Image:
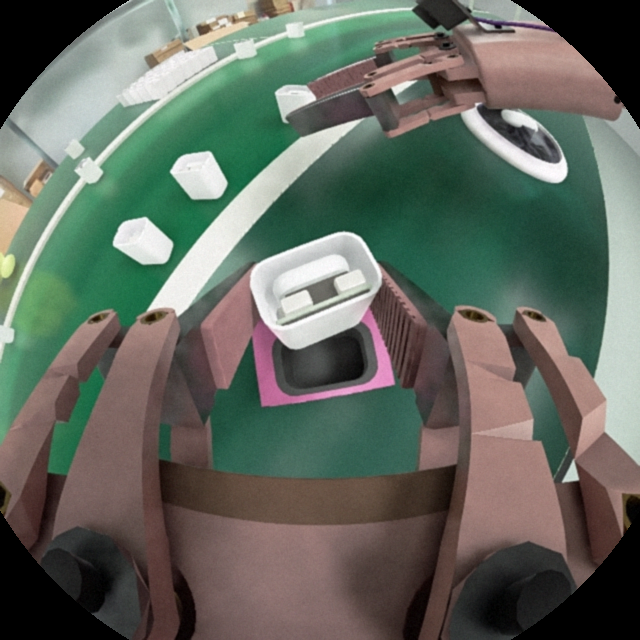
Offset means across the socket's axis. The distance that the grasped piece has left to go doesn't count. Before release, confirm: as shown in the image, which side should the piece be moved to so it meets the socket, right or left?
Right
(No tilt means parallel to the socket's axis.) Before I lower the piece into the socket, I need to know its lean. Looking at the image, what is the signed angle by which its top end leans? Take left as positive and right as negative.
-5.0°
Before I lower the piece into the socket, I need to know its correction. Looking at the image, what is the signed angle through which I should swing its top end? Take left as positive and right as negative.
5.0°
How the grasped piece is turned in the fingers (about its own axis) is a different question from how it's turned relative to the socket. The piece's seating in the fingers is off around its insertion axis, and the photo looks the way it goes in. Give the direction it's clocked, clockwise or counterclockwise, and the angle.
counterclockwise, 22.8°
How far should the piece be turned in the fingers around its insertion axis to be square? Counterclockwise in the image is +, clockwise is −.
-22.8°
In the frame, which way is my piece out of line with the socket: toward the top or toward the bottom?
top
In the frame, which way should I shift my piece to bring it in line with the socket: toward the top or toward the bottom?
bottom
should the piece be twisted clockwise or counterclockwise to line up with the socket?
clockwise
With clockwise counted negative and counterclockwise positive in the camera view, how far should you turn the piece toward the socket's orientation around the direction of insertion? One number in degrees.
-13.2°
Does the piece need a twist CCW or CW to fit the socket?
It needs a 13.2° twist CW.
